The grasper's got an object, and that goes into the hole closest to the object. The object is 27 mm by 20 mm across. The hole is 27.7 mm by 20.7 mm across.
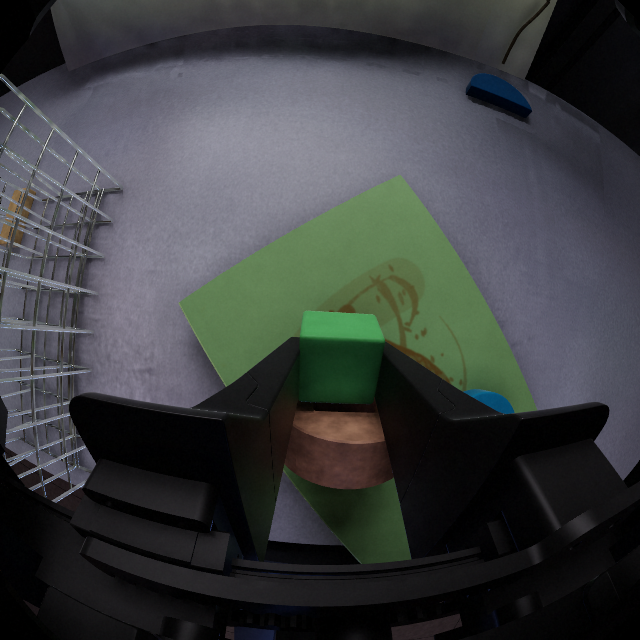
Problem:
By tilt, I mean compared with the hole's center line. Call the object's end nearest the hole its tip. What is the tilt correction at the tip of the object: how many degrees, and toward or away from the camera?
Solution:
11° toward the camera

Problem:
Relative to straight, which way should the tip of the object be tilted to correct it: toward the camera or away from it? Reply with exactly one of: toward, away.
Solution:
toward

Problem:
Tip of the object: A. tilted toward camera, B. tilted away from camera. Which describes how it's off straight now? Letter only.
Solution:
B

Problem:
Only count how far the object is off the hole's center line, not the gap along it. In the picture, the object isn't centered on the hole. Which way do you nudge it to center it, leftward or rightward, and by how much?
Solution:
Rightward, 5.7 mm

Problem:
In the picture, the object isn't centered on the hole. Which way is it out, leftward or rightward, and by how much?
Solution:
Leftward, 5.7 mm

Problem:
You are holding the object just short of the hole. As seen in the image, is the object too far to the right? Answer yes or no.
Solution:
No

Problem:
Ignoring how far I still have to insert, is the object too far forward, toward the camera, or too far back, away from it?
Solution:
It's too far forward.

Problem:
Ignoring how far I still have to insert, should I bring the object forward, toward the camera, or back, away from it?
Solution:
I should bring it back.

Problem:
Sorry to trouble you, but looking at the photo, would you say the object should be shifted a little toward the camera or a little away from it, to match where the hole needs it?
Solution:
away
